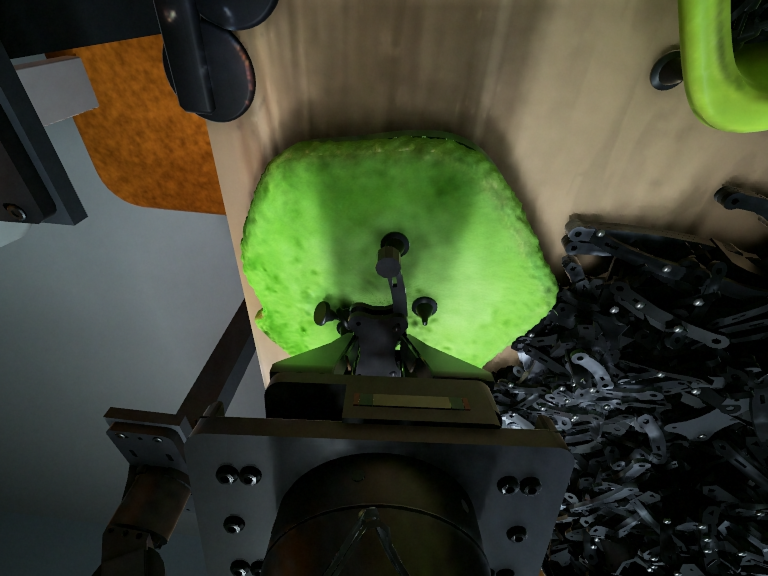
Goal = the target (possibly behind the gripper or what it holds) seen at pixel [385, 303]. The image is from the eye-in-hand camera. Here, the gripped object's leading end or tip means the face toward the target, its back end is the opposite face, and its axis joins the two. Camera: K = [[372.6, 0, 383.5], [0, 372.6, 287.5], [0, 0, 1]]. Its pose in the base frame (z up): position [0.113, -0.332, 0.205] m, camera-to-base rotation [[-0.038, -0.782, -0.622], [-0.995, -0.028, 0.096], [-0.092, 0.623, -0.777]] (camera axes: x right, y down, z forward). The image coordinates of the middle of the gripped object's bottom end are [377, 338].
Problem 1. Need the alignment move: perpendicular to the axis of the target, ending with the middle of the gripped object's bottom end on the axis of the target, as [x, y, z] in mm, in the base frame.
[-7.9, -0.4, 0.0]

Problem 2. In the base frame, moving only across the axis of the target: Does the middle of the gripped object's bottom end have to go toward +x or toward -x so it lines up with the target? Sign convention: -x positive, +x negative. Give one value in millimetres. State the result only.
7.9

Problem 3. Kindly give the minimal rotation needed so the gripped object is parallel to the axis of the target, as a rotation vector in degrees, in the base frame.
[-4, 0, 0]

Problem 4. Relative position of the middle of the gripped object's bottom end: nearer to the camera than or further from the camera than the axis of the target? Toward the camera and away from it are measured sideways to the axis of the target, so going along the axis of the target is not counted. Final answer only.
Nearer

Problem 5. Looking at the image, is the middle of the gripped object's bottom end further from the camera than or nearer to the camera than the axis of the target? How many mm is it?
7.7 mm nearer
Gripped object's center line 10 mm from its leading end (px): [377, 352]
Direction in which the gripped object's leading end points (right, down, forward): [0.01, -0.62, 0.79]
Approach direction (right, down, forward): [0.09, -0.62, 0.78]
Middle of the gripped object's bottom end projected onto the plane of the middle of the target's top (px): [384, 293]
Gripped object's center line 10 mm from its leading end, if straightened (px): [375, 352]
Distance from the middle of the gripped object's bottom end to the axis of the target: 7.9 mm
